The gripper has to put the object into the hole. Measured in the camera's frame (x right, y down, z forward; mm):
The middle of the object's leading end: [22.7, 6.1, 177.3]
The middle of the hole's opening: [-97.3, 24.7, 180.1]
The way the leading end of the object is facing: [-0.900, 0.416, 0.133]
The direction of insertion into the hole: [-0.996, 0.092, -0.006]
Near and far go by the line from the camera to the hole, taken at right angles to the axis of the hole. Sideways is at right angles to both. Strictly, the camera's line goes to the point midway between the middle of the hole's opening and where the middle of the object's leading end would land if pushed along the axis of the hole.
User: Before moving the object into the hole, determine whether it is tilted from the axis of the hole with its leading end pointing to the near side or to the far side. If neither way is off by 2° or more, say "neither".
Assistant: Far side

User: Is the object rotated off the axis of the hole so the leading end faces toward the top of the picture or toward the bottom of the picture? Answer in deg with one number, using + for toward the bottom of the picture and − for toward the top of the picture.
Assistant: 19

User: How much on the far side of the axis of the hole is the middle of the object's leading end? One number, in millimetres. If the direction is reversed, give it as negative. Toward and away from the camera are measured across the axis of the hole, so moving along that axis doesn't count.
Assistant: -4.0

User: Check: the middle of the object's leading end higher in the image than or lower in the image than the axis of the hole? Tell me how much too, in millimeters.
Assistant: Higher, 7.2 mm
